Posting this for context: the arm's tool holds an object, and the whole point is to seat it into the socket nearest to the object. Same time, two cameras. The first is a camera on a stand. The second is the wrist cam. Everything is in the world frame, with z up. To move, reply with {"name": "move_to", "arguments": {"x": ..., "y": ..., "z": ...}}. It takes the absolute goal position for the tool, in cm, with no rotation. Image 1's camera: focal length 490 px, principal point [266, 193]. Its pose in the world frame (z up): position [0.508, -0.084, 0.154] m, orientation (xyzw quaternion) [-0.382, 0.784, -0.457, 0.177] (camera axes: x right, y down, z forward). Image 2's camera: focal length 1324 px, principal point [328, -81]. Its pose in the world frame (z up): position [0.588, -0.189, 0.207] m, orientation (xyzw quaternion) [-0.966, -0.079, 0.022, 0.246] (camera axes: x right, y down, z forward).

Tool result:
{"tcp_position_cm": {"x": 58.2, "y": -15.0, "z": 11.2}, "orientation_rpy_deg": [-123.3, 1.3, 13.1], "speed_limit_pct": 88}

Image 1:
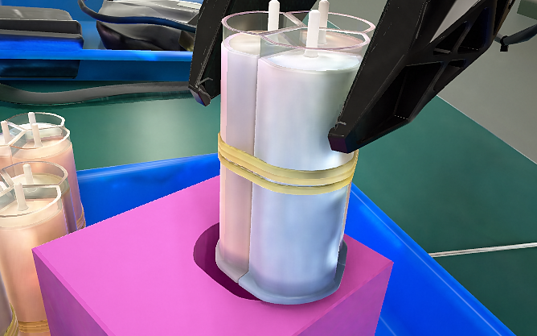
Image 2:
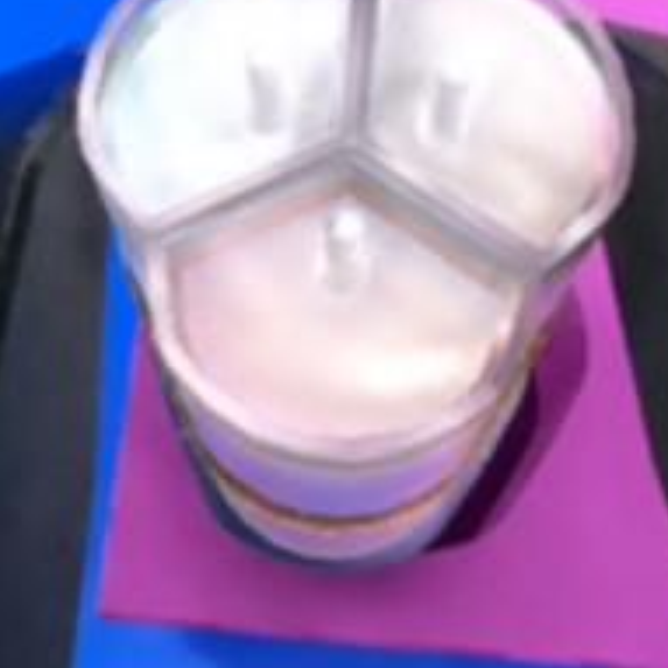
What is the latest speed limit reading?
88%
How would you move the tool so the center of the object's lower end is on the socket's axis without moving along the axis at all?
{"name": "move_to", "arguments": {"x": 58.8, "y": -14.7, "z": 11.2}}
